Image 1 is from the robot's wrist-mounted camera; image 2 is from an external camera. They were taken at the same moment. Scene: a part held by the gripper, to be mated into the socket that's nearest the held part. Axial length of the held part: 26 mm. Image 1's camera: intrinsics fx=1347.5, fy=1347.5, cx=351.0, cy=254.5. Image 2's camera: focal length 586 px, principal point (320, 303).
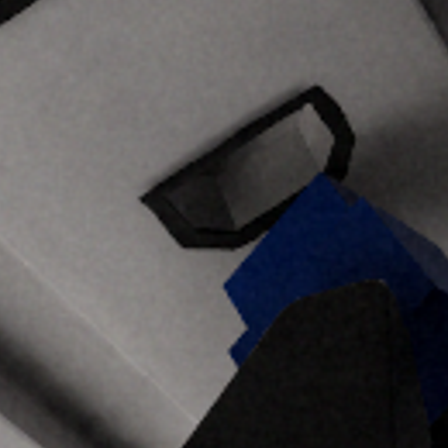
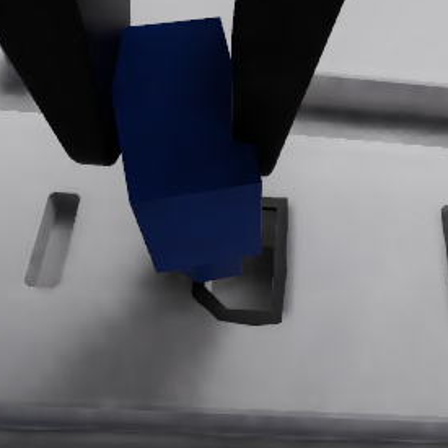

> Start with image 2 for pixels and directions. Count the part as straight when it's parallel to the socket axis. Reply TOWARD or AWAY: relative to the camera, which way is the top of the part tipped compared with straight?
TOWARD

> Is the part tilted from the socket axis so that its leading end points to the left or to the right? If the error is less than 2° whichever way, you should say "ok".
ok

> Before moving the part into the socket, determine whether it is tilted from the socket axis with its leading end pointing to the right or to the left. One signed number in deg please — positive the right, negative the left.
+1
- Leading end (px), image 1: (296, 244)
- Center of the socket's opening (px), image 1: (259, 179)
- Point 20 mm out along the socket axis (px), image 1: (311, 298)
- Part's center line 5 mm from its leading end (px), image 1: (314, 270)
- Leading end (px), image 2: (201, 227)
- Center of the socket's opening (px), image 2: (241, 254)
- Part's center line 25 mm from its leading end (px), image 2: (179, 107)
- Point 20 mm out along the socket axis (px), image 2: (240, 162)
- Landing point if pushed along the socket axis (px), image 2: (203, 250)
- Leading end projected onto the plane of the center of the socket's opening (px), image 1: (282, 211)

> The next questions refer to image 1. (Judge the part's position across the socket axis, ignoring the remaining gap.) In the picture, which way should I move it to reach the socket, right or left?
left

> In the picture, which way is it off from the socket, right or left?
right
